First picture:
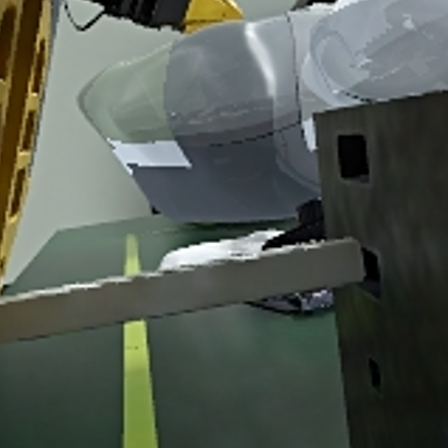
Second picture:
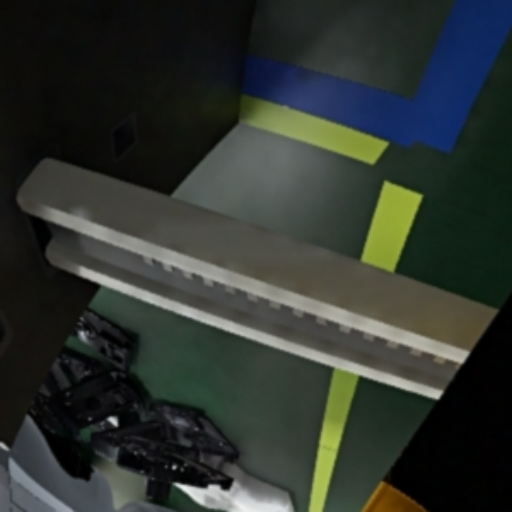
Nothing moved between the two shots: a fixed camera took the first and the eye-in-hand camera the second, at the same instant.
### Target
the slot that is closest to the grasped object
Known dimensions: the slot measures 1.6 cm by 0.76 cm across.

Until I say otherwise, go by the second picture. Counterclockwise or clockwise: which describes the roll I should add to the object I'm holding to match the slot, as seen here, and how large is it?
Clockwise, 8°.
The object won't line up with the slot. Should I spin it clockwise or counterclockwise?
Spin it 8° clockwise.
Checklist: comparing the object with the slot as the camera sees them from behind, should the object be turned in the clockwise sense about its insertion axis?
Yes
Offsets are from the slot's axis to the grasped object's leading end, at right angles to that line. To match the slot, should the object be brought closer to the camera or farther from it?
Farther
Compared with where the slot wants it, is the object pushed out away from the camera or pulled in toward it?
Pulled in
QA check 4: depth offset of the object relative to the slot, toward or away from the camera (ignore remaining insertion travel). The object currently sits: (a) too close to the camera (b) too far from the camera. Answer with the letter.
a
